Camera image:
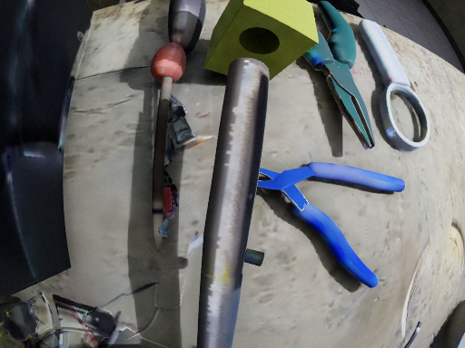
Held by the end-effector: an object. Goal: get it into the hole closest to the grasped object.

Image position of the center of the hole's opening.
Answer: [259, 41]
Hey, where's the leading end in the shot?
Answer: [249, 68]
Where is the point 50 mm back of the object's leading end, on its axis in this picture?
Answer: [235, 179]
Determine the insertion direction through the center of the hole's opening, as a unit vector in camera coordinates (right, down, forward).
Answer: [0.11, -0.98, 0.15]
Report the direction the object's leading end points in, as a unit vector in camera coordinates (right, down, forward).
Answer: [0.12, -0.99, 0.07]
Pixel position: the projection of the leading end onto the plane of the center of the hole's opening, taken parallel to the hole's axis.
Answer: [251, 40]
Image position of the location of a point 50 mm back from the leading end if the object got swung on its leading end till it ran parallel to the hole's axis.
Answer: [237, 179]
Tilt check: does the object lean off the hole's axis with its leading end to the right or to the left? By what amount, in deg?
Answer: right, 0.8 degrees
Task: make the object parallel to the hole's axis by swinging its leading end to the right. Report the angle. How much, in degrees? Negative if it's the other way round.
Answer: -0.8
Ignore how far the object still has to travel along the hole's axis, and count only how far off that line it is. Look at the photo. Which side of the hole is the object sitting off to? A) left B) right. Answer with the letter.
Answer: A
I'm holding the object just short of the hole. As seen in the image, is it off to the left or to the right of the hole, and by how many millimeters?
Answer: To the left, 3.6 mm
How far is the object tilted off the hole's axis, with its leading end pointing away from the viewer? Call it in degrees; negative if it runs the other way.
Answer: -4.6
